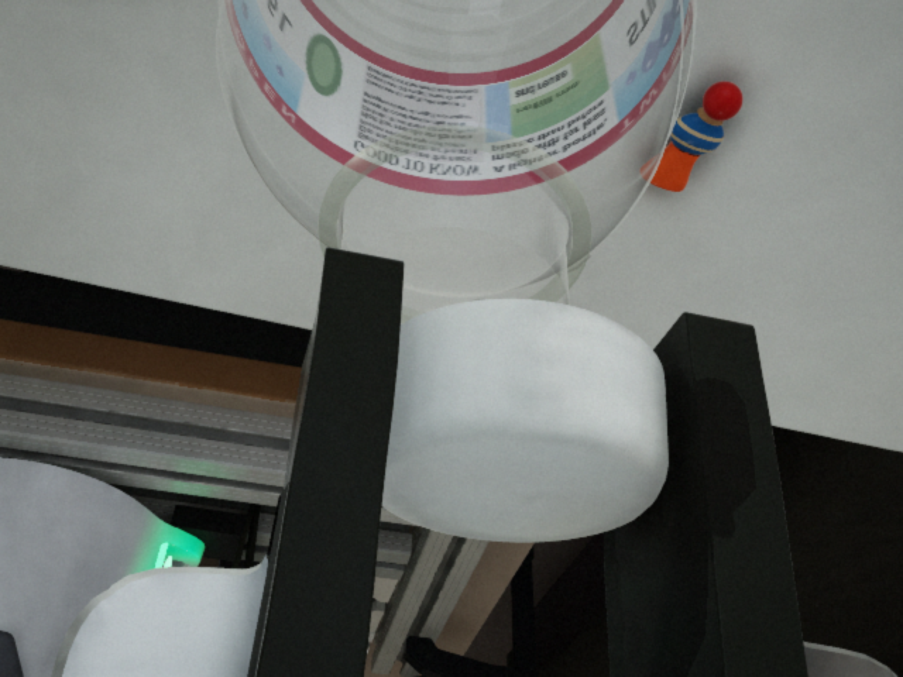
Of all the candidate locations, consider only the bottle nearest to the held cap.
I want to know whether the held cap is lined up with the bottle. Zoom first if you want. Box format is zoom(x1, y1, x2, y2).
zoom(270, 10, 810, 550)
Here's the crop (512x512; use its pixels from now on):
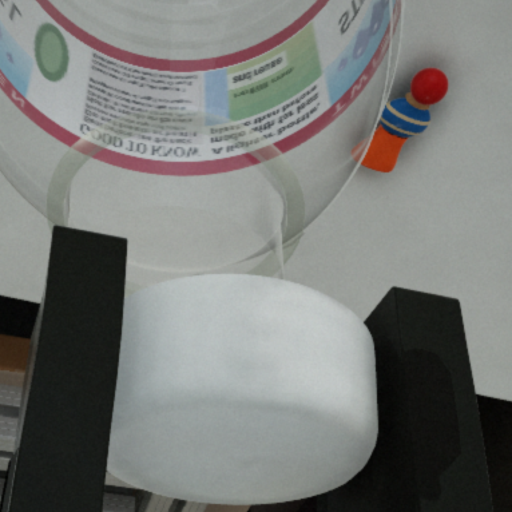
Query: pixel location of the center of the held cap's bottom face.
(230, 352)
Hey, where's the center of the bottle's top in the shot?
(171, 290)
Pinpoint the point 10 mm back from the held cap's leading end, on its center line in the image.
(228, 443)
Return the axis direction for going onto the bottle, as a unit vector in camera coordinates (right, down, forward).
[0.04, -0.75, 0.66]
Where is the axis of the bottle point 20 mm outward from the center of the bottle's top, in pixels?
(162, 466)
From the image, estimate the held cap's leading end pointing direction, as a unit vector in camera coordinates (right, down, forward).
[0.06, -0.84, 0.54]
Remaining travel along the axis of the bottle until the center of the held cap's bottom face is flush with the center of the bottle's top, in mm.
3.4 mm
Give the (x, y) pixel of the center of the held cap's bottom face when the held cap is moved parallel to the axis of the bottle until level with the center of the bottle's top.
(230, 326)
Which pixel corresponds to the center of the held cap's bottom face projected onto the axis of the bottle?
(170, 316)
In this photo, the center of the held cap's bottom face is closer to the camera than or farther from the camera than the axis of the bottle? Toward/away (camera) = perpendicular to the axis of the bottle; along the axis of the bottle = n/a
farther
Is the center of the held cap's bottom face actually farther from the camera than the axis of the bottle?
yes
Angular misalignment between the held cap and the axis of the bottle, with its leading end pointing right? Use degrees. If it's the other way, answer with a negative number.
1
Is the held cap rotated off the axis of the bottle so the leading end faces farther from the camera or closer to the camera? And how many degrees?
closer, 8 degrees
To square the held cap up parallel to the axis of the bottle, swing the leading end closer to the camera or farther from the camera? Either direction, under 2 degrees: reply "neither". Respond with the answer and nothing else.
farther
